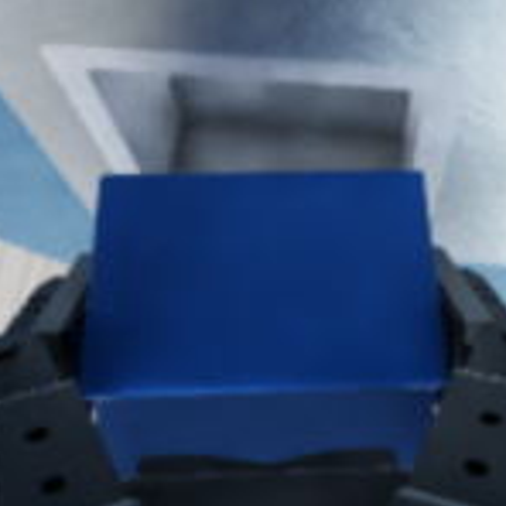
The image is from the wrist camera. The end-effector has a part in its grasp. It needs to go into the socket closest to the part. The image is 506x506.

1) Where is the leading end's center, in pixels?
[263, 221]
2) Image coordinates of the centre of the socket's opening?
[267, 161]
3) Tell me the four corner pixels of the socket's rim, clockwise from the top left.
[83, 67], [426, 90], [400, 229], [159, 208]
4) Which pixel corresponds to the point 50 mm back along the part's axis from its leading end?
[267, 459]
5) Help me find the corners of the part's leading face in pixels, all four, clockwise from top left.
[96, 174], [425, 168], [377, 254], [147, 260]
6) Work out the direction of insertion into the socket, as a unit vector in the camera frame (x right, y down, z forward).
[0.11, -0.85, 0.51]
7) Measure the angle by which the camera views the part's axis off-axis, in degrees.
72°
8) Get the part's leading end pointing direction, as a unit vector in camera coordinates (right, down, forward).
[-0.04, -0.90, 0.43]
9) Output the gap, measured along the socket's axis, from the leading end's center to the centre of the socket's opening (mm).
9 mm
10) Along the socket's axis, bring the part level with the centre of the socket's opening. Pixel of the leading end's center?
[269, 187]
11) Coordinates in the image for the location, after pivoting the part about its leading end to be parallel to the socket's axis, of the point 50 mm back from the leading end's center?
[227, 457]
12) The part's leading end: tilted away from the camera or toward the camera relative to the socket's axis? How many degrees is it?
Toward, 4°
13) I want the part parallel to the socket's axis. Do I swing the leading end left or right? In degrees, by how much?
Right, 9°
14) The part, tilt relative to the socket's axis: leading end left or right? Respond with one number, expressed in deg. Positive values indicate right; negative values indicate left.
-9
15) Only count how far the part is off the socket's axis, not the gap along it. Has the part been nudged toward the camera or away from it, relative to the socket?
Away from it
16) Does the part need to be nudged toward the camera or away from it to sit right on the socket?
Toward it
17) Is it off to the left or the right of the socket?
right
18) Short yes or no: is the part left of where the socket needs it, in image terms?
No
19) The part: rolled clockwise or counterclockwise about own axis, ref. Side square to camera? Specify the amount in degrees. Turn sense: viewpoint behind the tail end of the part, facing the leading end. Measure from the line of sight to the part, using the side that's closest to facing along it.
0°
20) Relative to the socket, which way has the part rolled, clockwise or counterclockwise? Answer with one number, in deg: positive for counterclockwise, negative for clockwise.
-6
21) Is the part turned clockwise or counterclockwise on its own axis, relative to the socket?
Clockwise
